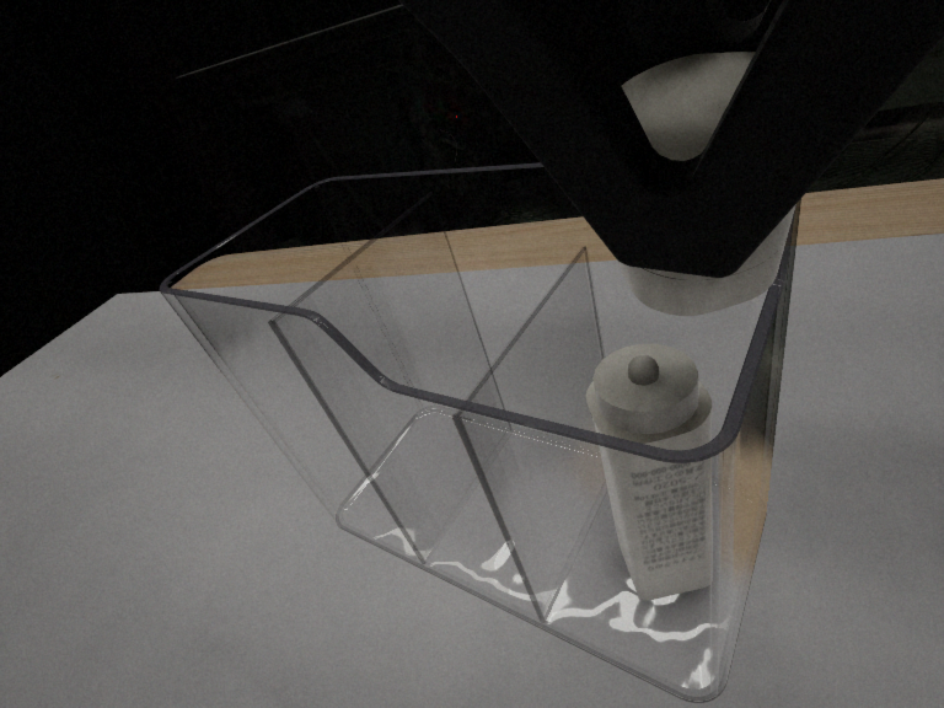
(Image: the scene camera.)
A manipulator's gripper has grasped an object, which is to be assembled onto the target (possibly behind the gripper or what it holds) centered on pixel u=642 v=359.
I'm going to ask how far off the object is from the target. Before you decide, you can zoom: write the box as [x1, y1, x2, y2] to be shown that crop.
[480, 80, 880, 480]
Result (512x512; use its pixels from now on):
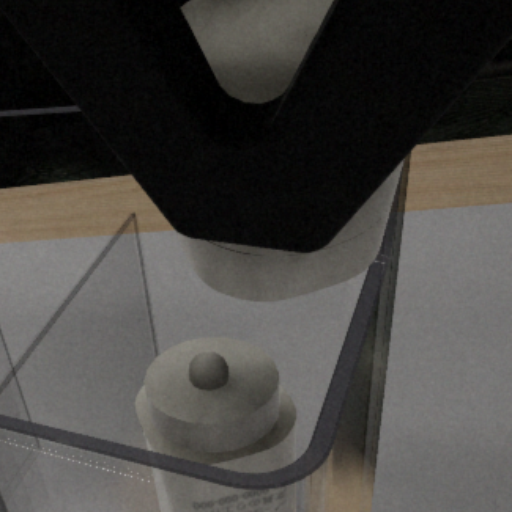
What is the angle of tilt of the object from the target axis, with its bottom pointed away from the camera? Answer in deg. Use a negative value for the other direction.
14
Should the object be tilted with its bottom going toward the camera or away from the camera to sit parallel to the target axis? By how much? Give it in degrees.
14° toward
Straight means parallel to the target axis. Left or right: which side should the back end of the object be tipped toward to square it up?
Left
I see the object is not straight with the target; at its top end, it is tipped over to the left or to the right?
It is tipped to the right.
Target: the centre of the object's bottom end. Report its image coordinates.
(273, 229)
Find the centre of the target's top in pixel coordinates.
(207, 357)
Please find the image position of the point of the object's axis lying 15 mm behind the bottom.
(283, 129)
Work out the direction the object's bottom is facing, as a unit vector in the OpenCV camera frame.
[0.26, 0.59, 0.77]
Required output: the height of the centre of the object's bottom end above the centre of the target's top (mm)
19
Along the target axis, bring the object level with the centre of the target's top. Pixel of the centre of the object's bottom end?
(276, 345)
